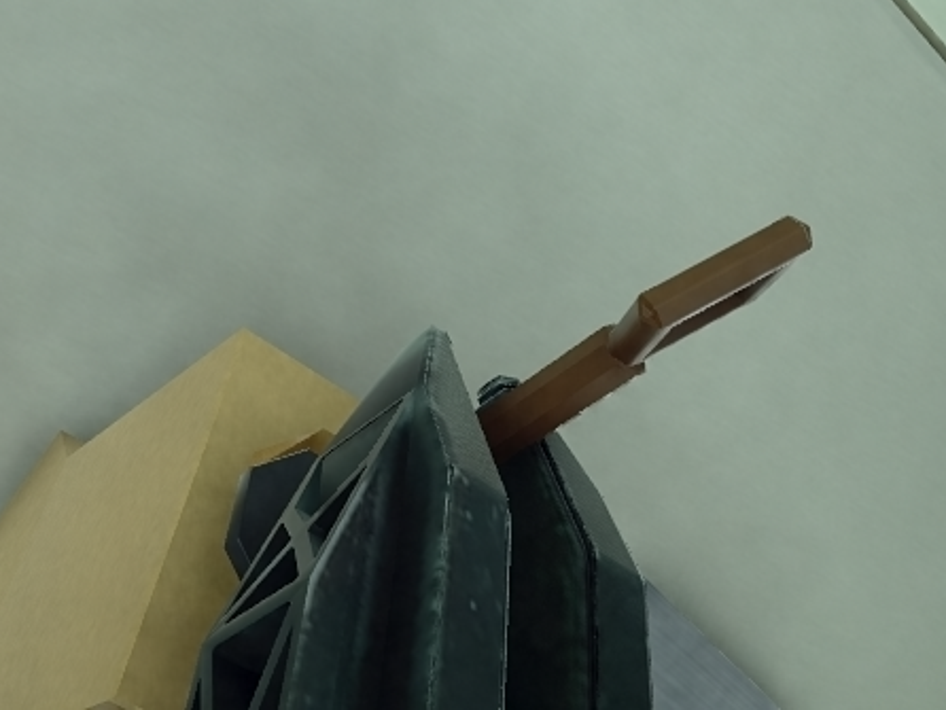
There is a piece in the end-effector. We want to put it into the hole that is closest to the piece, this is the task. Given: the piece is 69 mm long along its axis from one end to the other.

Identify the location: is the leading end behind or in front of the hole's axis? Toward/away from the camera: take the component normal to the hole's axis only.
in front
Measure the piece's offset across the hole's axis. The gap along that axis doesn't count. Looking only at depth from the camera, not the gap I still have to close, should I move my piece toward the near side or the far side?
Toward the far side.
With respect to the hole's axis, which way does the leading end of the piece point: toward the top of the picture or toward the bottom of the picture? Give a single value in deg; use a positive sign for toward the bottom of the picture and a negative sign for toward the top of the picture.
7
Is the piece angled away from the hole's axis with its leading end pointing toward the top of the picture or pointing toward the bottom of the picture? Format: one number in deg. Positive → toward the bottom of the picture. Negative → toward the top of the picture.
7
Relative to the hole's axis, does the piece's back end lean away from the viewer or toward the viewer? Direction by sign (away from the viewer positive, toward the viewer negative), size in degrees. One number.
8
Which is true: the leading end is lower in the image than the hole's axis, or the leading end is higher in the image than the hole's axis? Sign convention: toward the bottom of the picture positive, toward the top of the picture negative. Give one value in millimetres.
0.1
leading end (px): [313, 559]
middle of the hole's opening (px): [334, 548]
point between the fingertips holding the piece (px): [489, 370]
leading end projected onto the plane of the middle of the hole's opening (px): [278, 574]
